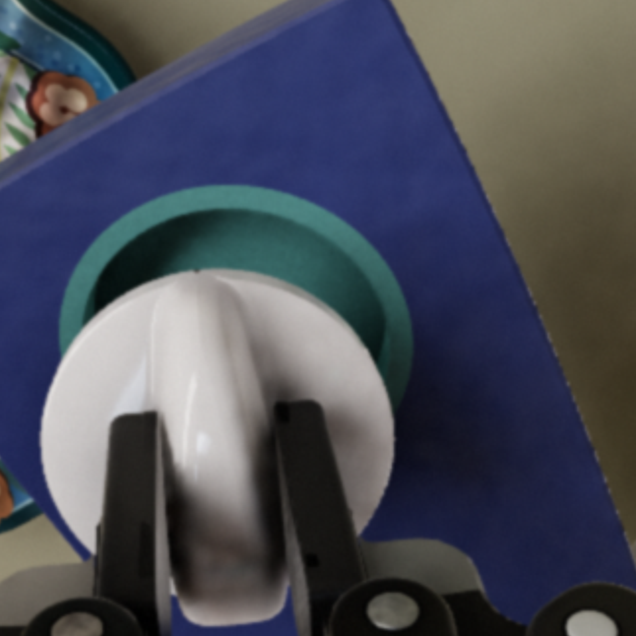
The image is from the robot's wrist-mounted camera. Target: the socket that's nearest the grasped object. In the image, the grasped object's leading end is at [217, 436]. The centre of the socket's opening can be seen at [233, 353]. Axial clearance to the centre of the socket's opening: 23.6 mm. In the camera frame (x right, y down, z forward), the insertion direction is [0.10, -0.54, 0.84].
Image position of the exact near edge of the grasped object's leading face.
[240, 270]

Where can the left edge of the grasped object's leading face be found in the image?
[46, 414]

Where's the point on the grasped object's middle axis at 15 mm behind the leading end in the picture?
[218, 482]

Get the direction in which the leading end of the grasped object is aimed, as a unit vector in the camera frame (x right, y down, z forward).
[0.00, -0.37, 0.93]

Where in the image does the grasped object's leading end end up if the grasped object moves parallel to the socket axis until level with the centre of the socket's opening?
[230, 354]

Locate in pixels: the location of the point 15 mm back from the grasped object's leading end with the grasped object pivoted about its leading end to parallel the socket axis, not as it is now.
[206, 501]

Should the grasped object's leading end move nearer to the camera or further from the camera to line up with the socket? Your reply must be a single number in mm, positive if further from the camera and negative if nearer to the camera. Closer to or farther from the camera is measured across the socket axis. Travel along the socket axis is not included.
-0.3

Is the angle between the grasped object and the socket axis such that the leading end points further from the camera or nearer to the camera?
further

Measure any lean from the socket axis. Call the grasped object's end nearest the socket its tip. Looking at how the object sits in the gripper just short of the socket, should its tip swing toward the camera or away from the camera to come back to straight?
Its tip should swing 12° toward the camera.
